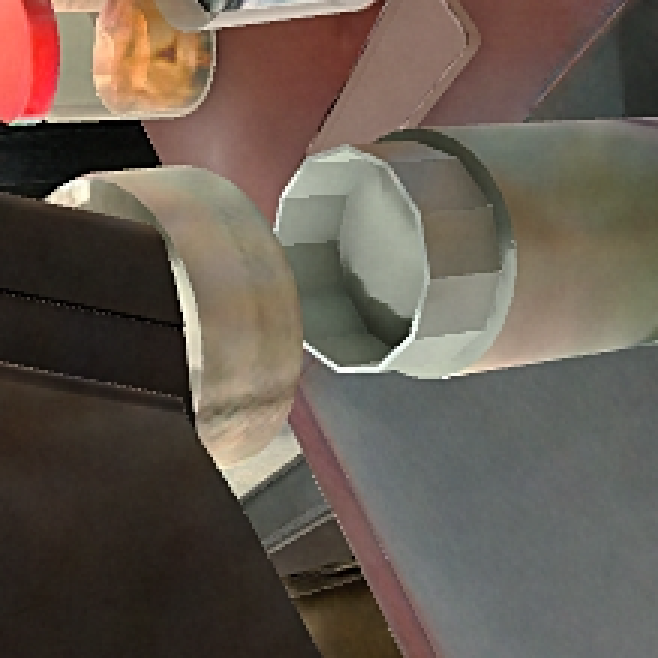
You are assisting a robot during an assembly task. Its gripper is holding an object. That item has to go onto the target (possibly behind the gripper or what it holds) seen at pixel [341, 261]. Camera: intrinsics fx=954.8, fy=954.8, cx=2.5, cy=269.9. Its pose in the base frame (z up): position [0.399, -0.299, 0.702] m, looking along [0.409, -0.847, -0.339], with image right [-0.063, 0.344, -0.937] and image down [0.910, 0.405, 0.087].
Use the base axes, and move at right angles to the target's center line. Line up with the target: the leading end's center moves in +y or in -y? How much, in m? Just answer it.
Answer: -y, 0.0196 m
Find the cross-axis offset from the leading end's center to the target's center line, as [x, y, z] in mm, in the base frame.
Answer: [0.9, -19.6, 0.0]
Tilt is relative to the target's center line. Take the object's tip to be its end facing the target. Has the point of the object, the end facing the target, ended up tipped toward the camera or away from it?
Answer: Away from it
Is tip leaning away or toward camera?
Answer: away
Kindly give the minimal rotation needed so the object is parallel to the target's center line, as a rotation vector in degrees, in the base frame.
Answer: [11, 4, 0]
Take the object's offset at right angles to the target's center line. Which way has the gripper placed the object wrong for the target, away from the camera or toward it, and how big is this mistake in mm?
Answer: Toward the camera, 17.6 mm.
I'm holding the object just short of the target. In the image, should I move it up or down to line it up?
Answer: up
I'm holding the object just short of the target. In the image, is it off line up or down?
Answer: down
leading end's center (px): (183, 318)
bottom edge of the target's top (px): (356, 374)
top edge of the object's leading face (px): (161, 168)
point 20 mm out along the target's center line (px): (271, 268)
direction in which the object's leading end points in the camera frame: [0.85, -0.10, 0.52]
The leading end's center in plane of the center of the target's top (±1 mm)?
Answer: no
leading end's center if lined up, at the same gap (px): (137, 281)
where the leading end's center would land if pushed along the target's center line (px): (399, 292)
